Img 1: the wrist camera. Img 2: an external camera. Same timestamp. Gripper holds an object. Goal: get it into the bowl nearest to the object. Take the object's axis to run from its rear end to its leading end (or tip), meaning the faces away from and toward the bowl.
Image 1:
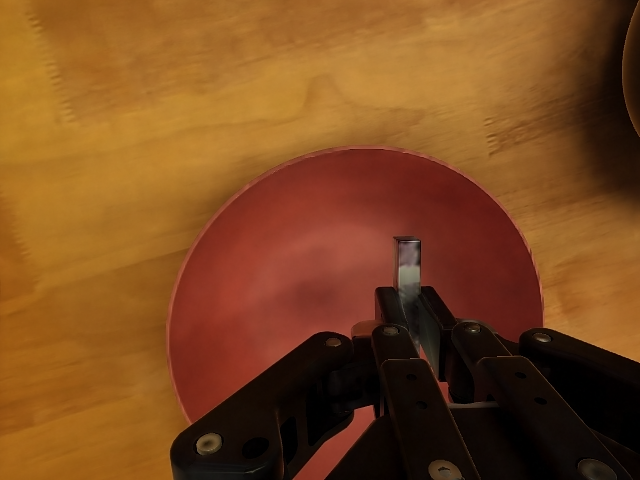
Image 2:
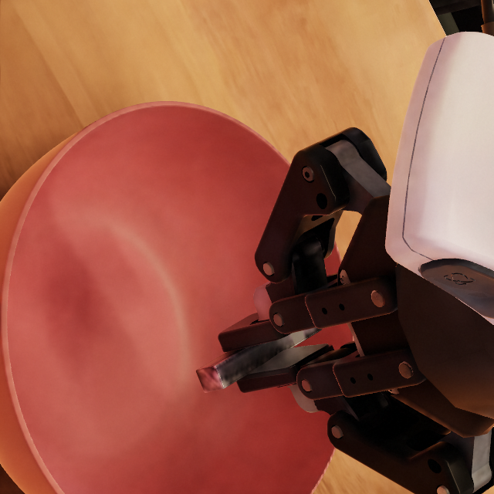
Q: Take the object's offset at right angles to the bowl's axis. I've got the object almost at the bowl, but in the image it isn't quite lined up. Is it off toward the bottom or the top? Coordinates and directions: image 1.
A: top
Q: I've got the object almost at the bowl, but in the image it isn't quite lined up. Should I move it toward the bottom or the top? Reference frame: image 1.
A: bottom
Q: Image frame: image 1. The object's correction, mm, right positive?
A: -16.0 mm
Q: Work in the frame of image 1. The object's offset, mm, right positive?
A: 16.0 mm
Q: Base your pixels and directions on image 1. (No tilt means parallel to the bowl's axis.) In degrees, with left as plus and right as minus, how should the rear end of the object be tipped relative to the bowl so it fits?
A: -4°
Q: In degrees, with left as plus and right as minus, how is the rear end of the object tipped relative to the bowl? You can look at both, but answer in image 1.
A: +4°
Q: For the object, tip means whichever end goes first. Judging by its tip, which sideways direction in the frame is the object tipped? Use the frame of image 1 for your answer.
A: Right
